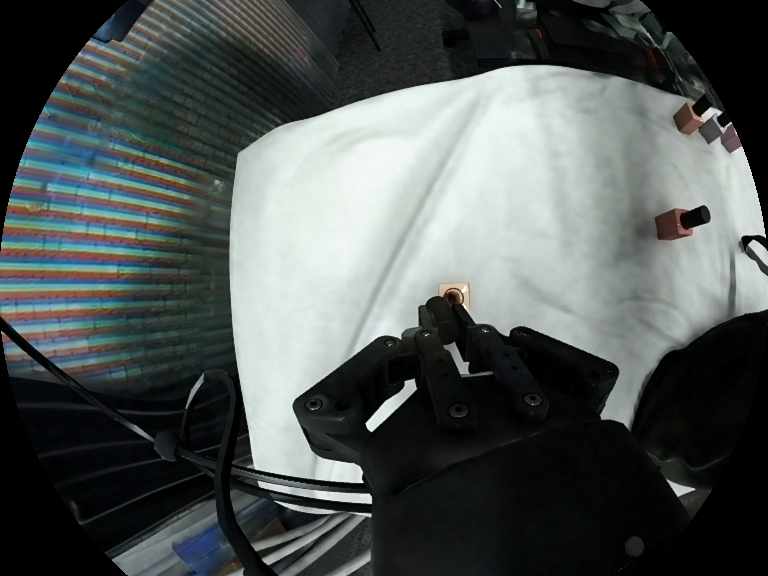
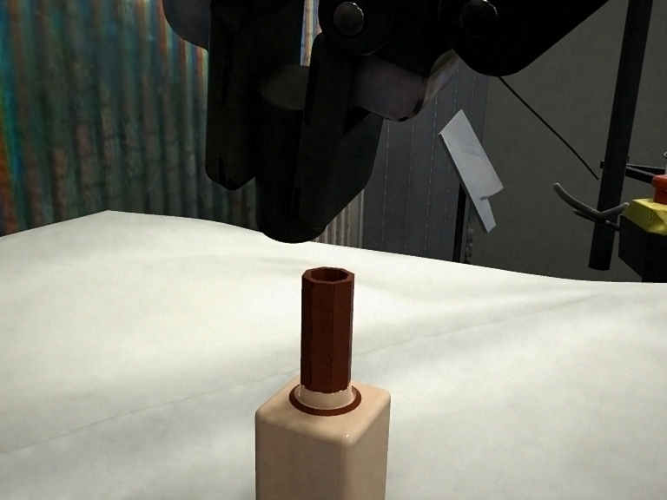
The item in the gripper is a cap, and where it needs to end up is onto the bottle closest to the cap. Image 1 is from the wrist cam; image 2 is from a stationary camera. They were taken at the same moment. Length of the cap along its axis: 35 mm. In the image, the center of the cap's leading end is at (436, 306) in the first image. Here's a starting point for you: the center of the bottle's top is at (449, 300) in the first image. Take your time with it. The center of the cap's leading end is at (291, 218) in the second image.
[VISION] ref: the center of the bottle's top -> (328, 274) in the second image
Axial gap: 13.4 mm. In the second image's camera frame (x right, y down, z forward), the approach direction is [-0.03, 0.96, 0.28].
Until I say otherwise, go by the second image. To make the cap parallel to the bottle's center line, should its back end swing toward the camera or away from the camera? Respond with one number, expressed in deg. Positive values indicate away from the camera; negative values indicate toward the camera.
29
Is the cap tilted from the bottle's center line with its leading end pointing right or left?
left
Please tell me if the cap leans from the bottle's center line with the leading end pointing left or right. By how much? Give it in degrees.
left, 3°
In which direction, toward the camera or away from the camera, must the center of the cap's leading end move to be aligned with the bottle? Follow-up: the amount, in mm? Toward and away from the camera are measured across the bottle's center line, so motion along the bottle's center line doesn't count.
toward, 1 mm
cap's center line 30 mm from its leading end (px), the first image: (444, 329)
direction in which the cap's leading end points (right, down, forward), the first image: [0.01, -0.39, 0.92]
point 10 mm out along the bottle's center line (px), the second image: (329, 234)
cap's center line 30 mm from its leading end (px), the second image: (298, 106)
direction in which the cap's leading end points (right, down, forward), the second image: [-0.10, 0.70, 0.71]
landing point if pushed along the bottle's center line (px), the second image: (291, 273)
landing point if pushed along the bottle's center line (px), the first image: (439, 305)
